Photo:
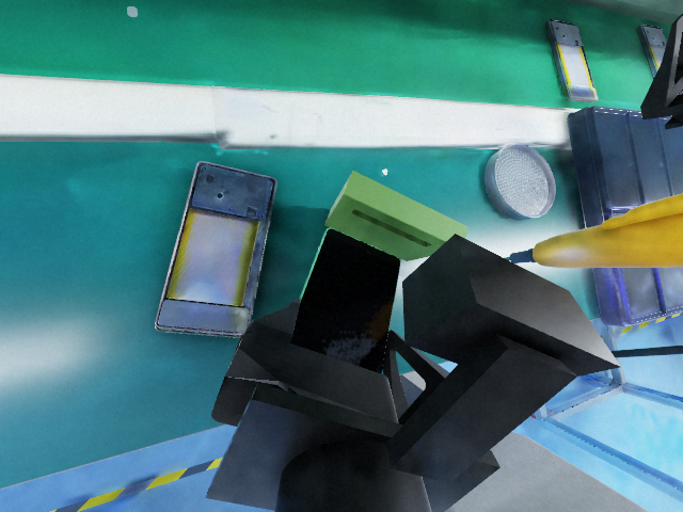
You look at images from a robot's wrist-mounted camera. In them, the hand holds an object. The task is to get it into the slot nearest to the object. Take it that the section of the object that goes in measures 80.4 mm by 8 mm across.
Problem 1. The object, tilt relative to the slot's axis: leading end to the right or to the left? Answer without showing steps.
left

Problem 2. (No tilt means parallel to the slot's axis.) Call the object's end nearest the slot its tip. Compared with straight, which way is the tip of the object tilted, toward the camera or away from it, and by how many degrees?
Away from the camera, 15°

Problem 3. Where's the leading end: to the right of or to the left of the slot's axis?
left

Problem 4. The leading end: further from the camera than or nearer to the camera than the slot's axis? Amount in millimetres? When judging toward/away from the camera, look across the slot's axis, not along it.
Can't tell exactly from this view: somewhere between 0.0 mm and 12.0 mm further. A closer look or another angle would help.
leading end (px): (364, 243)
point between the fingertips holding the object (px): (343, 320)
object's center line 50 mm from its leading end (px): (351, 291)
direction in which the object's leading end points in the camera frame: [0.27, -0.85, 0.46]
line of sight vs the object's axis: 58°
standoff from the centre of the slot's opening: 21.4 mm
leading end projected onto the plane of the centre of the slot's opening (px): (371, 224)
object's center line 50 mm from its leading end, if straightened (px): (347, 292)
